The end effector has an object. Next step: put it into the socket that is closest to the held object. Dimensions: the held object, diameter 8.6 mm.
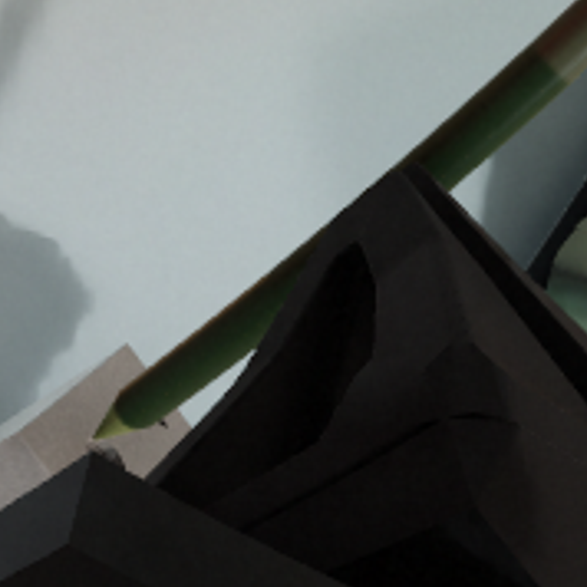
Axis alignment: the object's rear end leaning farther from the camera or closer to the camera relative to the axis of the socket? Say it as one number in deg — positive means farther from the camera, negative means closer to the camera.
-7

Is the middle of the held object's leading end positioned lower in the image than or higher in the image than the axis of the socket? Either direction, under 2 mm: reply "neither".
higher

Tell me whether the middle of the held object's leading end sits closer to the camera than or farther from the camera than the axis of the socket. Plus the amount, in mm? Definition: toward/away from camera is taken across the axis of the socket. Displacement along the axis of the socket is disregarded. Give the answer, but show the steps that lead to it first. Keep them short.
Leading end at (94, 438), socket at (107, 460)
Gap along the axis ≈ 1.8 mm
Pushed straight in, it lands at (87, 443)
Its miss has a component of 6.8 px closer to the camera
Scale that way ≈ 2.74 px/mm
Offset = 6.8 / 2.74 = 2.5 mm
Answer: 2.5 mm closer
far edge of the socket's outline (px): (118, 452)
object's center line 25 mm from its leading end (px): (189, 367)
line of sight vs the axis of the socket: 60°
